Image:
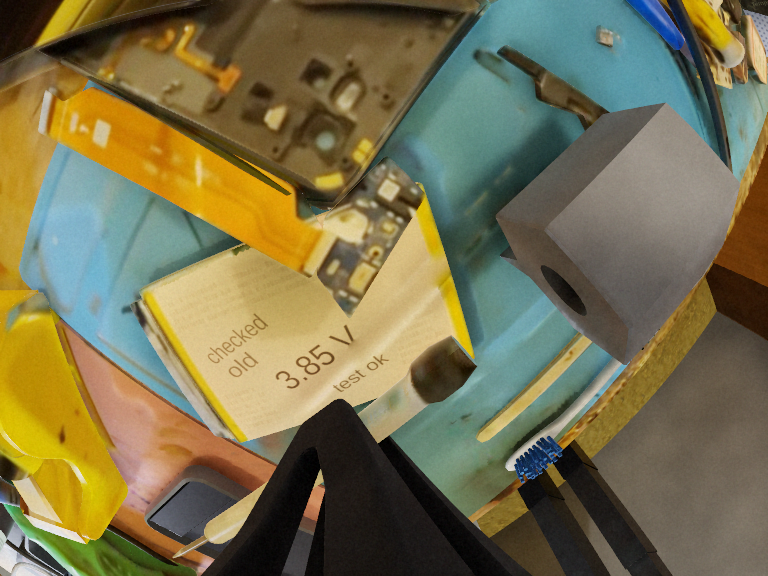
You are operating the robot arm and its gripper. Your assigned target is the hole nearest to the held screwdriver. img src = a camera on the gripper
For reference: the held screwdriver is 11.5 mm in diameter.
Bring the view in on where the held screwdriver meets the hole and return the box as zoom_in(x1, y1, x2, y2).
zoom_in(300, 120, 670, 490)
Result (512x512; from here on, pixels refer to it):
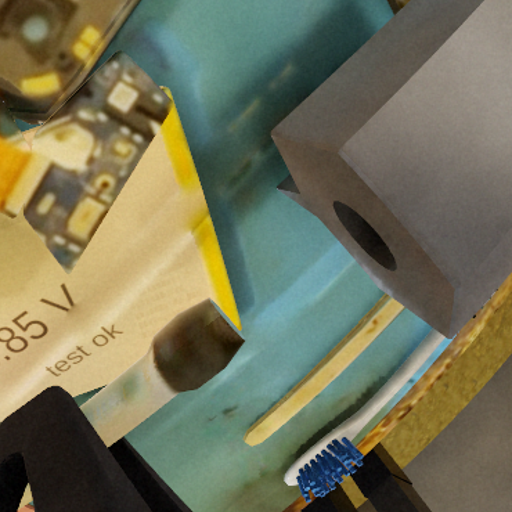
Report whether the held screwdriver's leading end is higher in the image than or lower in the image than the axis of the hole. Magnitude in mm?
higher, 5.1 mm
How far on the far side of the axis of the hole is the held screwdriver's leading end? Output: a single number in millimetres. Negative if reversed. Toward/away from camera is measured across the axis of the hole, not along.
-3.0
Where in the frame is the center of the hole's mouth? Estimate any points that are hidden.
[364, 236]
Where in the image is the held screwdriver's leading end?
[227, 318]
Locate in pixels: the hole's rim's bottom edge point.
[395, 271]
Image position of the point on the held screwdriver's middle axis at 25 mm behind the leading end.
[110, 415]
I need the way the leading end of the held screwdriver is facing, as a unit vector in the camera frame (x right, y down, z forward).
[0.73, -0.67, -0.12]
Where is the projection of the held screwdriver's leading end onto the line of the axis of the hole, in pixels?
[249, 342]
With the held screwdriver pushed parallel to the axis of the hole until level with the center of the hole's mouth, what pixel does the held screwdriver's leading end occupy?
[346, 209]
